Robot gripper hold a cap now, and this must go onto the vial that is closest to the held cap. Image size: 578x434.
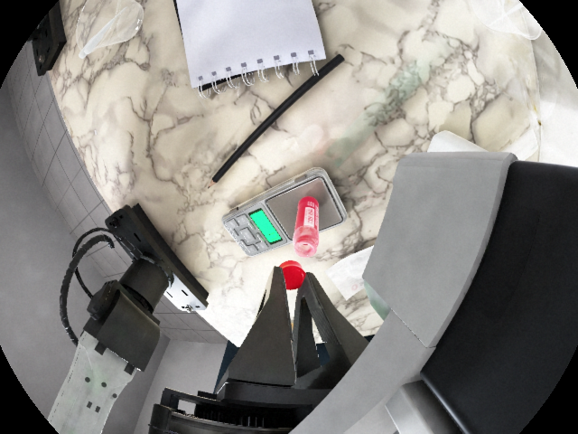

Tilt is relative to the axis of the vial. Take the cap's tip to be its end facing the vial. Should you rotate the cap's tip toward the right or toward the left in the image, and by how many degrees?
Toward the right, 10°
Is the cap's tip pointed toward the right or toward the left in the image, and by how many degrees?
Toward the left, 10°
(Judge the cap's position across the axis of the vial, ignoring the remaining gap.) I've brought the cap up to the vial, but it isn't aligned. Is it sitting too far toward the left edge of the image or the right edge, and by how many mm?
The left edge, 8.5 mm
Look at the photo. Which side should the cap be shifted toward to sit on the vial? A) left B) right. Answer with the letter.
B
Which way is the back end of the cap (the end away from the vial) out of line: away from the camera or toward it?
Toward it
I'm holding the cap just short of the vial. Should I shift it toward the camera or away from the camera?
I should shift it toward the camera.
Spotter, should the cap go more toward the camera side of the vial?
Yes
